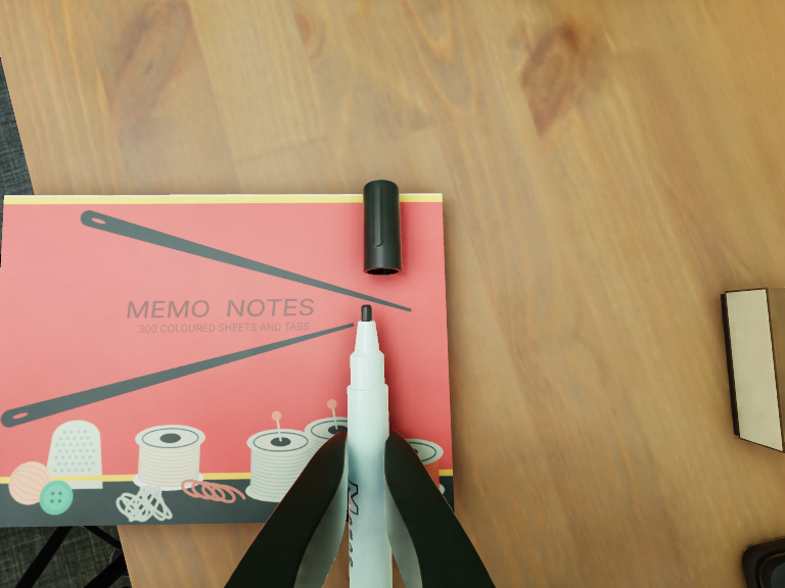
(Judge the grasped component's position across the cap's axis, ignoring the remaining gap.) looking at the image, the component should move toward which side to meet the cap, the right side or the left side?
the right side
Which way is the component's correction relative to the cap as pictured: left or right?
Right
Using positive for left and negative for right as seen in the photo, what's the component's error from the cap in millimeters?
+6.2 mm
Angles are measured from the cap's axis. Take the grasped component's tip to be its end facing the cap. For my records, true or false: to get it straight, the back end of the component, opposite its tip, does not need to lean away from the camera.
True
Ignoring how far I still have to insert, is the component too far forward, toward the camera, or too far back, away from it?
It's too far forward.
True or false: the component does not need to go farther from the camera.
False
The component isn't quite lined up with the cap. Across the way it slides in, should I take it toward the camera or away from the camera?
away
